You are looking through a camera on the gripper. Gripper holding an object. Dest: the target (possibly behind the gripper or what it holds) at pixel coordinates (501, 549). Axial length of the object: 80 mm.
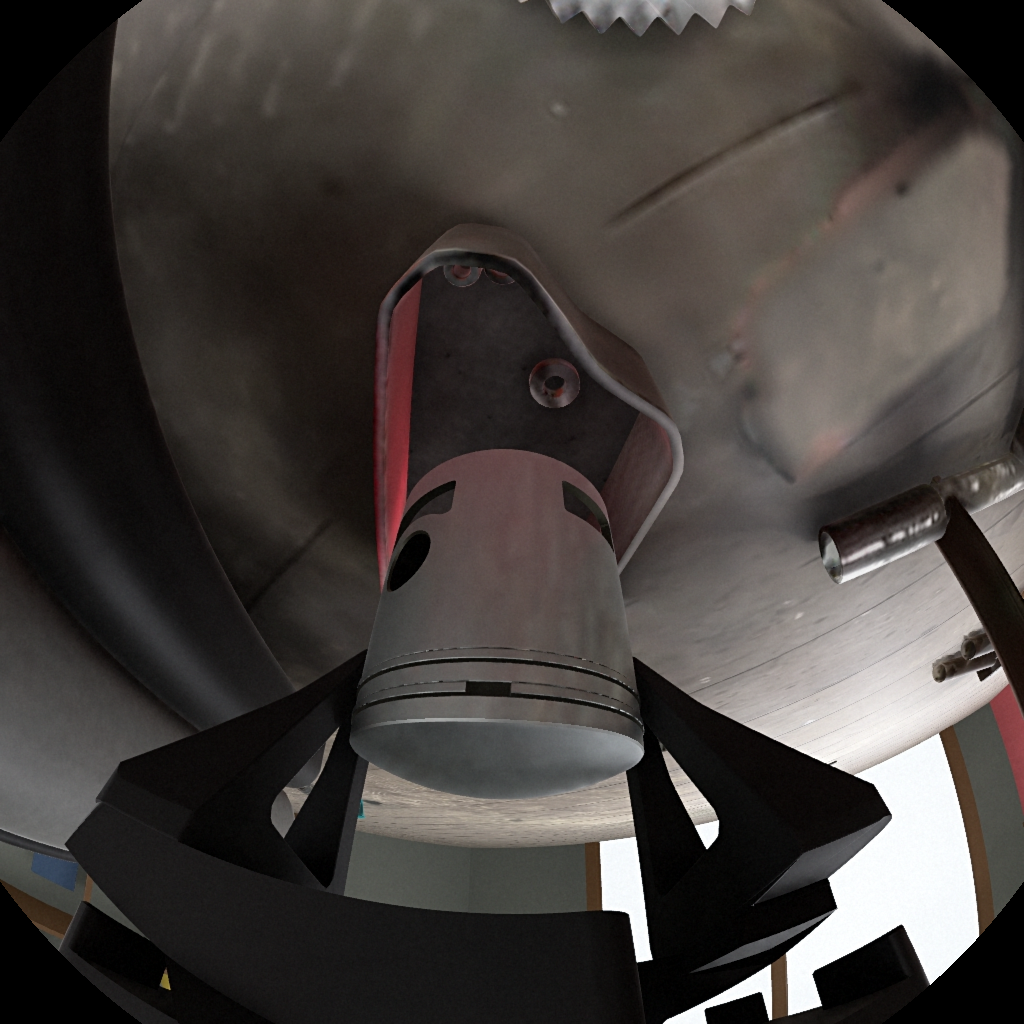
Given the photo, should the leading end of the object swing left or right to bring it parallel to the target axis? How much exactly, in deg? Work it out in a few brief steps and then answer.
Leading end at [505, 533]
50 mm back along its center line: [499, 677]
If it were straight, that would be at [501, 677]
The difference has a component of 1.9 px left
At about 3.98 px/mm, that's 1.9 / 3.98 = 0.5 mm
Its back end leans asin(0.5 / 50) = 1° that way, so its leading end points right
So: 1° left

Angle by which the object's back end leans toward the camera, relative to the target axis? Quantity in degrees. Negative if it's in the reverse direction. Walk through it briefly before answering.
If it were straight, the object would be seen about 46° from end-on
It's seen about 46° from end-on
Its back end leans 46 - 46 = 0°
So: 0

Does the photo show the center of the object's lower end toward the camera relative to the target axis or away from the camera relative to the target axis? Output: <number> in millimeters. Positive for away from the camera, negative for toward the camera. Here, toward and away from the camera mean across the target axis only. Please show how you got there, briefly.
Leading end at [505, 533], target at [501, 549]
Gap along the axis ≈ 2.7 mm
Pushed straight in, it lands at [505, 527]
Its miss has a component of 21.9 px toward the camera
Scale that way ≈ 2.02 px/mm
Offset = 21.9 / 2.02 = 10.8 mm
So: -10.8
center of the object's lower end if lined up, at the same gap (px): [501, 555]
